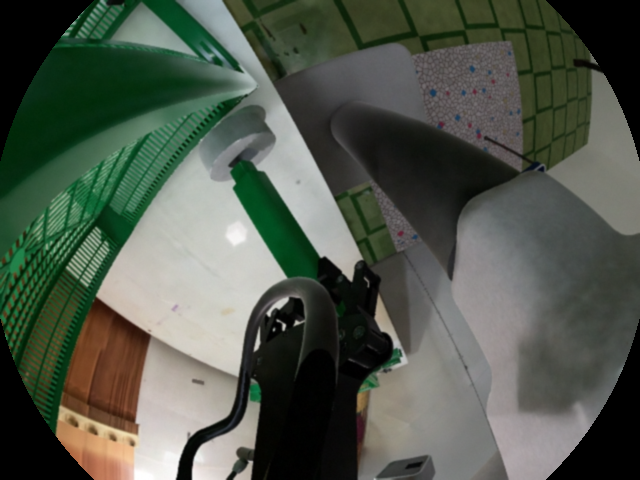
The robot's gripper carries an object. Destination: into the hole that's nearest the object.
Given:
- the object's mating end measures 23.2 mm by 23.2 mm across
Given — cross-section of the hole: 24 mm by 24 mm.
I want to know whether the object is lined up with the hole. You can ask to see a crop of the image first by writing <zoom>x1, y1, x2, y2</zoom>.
<zoom>170, 120, 320, 270</zoom>
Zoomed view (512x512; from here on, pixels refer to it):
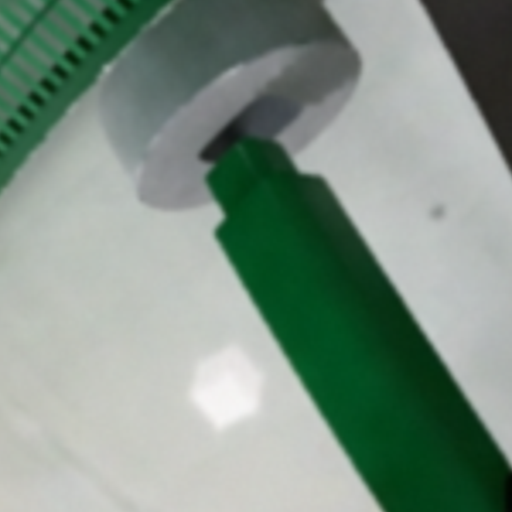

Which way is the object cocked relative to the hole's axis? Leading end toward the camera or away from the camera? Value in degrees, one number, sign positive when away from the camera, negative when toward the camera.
5

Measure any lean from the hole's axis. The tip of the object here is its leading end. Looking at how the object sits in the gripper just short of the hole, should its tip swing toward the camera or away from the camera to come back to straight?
Its tip should swing 5° toward the camera.

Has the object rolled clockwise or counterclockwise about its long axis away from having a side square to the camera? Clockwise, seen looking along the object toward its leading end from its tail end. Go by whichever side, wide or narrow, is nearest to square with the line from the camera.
counterclockwise

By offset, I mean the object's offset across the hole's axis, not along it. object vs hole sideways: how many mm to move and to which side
5.6 mm, right

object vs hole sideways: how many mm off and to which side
5.6 mm, left

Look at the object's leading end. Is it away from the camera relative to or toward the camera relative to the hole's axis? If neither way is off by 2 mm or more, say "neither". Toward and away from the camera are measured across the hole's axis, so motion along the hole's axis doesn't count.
toward

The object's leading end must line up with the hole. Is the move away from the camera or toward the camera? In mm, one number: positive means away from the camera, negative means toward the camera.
6.7

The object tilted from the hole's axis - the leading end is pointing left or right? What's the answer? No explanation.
right

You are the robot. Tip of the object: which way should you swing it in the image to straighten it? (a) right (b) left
b

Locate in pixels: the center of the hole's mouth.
[252, 131]

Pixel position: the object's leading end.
[242, 160]

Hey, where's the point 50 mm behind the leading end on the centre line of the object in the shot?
[351, 338]

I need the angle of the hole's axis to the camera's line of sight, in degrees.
66°

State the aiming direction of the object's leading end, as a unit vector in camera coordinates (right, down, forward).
[-0.55, -0.84, 0.03]

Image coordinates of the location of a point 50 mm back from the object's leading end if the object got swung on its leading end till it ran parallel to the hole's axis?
[358, 337]

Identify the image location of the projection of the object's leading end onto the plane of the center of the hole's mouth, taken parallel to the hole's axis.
[226, 135]
